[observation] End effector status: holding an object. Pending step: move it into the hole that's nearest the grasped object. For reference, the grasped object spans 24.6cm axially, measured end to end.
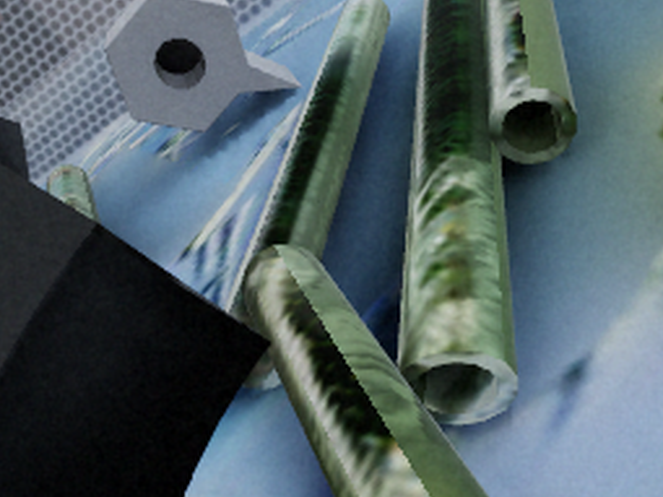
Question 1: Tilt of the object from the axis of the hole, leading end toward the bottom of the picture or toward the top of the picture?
Down
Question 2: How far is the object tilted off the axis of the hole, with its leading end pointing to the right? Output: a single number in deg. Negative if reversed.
-4.9
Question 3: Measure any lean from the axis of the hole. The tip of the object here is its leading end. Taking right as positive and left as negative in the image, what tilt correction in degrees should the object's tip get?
4.9°
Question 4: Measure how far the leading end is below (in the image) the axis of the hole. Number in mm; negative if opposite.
15.4
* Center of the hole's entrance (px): (180, 64)
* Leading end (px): (283, 284)
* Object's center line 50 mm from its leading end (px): (337, 375)
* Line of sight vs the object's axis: 29.1°
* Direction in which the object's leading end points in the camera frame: [-0.22, -0.37, 0.90]
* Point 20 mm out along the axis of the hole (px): (182, 72)
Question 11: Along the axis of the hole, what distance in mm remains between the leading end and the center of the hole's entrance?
Unclear when looking along the axis: about 223 to 268 mm. A look from the side would settle it.
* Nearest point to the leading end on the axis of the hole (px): (221, 238)
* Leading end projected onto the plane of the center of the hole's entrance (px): (213, 91)
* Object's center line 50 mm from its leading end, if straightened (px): (319, 382)
